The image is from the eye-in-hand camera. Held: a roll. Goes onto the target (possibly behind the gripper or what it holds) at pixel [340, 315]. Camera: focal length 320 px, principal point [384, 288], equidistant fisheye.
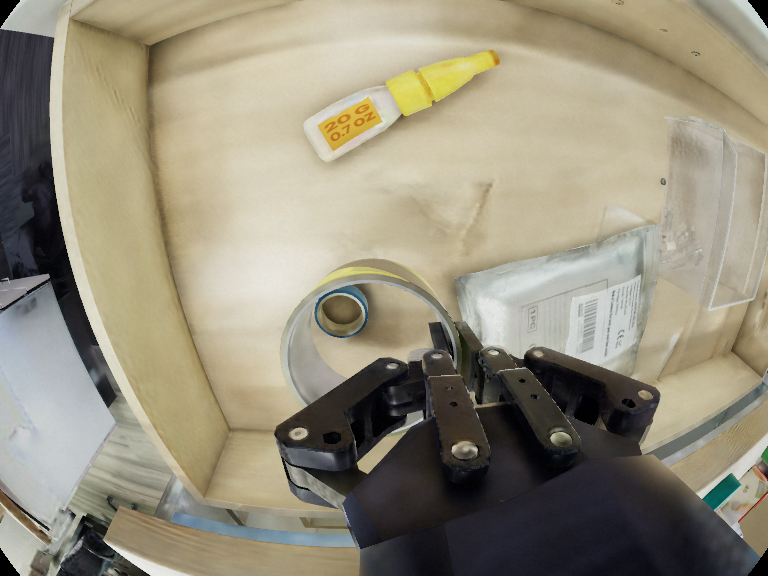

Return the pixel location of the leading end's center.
[373, 328]

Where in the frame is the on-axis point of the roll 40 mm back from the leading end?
[370, 355]

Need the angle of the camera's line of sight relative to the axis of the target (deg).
28.3°

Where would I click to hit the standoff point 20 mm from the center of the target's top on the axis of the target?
[338, 331]

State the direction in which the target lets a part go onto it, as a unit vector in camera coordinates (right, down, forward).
[-0.04, -0.39, 0.92]

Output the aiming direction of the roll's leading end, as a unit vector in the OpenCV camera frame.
[0.00, -0.21, 0.98]

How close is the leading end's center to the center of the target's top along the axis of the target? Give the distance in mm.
9.9 mm

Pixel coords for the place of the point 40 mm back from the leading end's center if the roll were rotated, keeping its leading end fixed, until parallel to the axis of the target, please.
[374, 368]

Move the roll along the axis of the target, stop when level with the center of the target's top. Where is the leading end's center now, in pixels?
[373, 320]

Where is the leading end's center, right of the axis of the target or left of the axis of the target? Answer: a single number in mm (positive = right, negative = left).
20.9

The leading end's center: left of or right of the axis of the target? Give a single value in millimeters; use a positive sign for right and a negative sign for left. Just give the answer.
20.9

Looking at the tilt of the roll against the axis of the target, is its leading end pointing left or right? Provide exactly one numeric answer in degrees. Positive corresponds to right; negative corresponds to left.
3.5

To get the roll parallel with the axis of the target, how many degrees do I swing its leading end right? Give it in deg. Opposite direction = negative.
-3.5

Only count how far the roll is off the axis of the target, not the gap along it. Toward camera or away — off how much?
2.4 mm away from the camera.

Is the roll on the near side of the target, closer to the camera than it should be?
No

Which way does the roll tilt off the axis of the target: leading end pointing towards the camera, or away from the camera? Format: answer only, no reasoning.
Away

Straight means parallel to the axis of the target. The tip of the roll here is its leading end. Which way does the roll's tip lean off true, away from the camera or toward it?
Away
